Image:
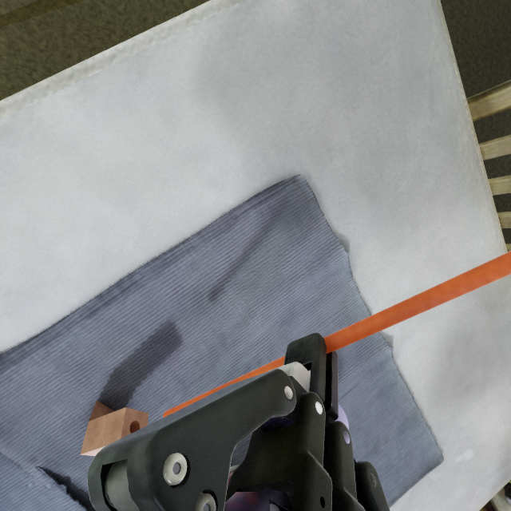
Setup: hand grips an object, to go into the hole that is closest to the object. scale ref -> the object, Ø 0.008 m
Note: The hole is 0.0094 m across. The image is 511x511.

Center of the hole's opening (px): [134, 427]
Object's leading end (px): [167, 416]
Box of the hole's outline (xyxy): [129, 420, 139, 435]
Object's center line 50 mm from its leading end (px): [218, 394]
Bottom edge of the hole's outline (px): [135, 435]
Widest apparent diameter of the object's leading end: 13 px
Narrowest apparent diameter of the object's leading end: 9 px
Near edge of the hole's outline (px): [129, 429]
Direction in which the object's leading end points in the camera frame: [-0.77, 0.51, 0.39]
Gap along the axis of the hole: 30 mm
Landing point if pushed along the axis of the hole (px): [134, 428]
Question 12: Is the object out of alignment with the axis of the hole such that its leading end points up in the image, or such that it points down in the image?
Down
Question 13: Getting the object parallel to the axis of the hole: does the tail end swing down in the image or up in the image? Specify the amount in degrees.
Down, 3.2°
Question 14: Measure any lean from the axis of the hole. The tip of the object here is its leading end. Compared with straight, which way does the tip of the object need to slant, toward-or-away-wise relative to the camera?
Toward the camera
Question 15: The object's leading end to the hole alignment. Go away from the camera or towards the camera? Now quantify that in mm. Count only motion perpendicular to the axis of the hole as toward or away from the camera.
0 mm
